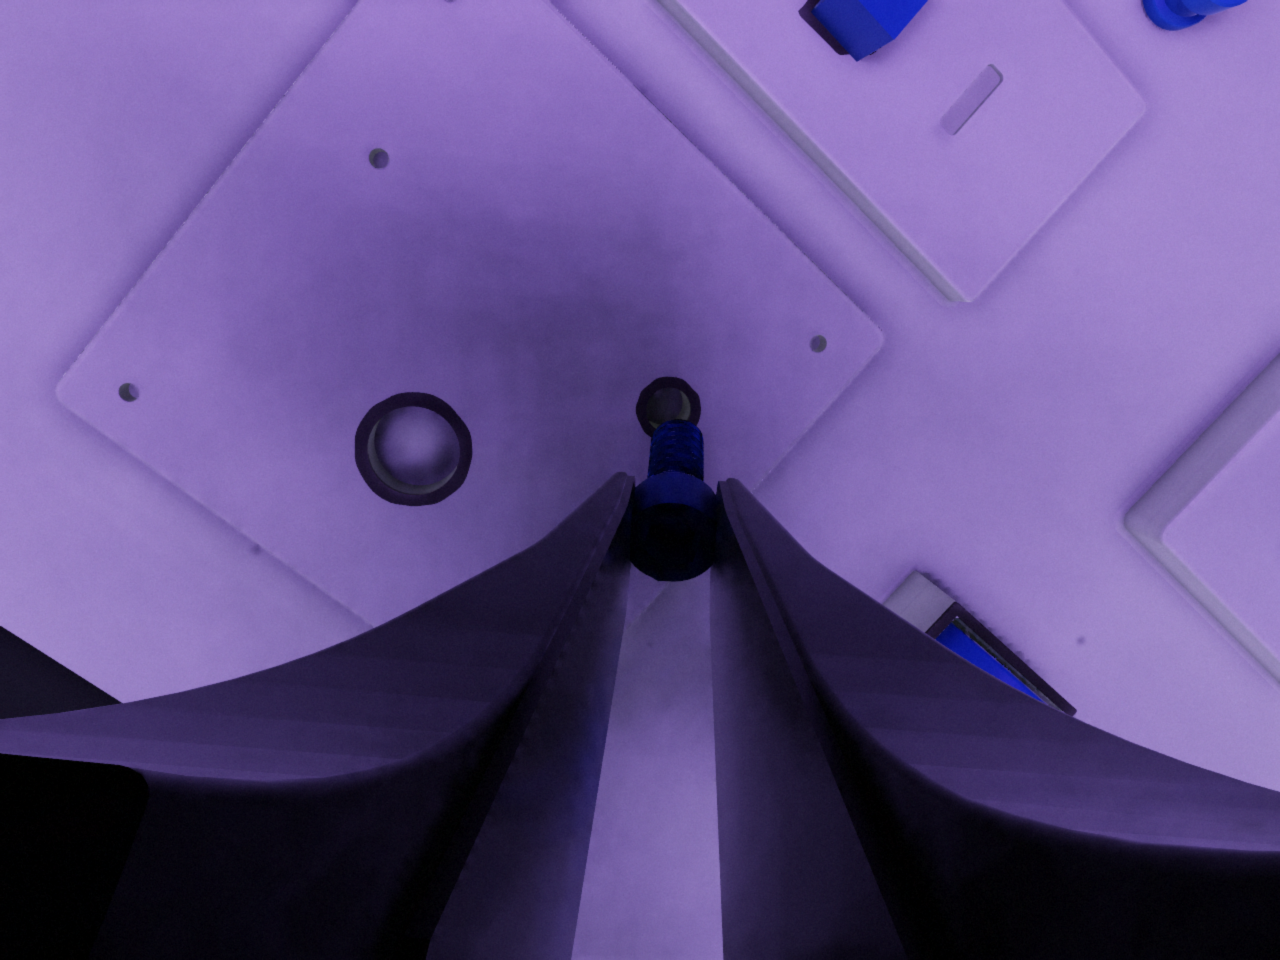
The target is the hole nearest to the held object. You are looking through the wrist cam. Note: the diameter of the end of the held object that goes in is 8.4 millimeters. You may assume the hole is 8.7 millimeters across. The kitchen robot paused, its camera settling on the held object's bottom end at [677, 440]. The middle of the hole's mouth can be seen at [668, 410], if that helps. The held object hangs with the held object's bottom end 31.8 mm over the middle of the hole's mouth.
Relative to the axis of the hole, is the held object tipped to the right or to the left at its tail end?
Left
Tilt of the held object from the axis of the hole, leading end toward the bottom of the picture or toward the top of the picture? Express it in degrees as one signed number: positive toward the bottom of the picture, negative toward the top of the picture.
-18
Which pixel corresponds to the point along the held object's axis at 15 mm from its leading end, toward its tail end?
[674, 490]
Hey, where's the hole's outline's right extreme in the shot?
[691, 409]
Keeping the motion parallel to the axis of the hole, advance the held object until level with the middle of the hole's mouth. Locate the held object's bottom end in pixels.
[650, 409]
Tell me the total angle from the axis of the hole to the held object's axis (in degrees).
21
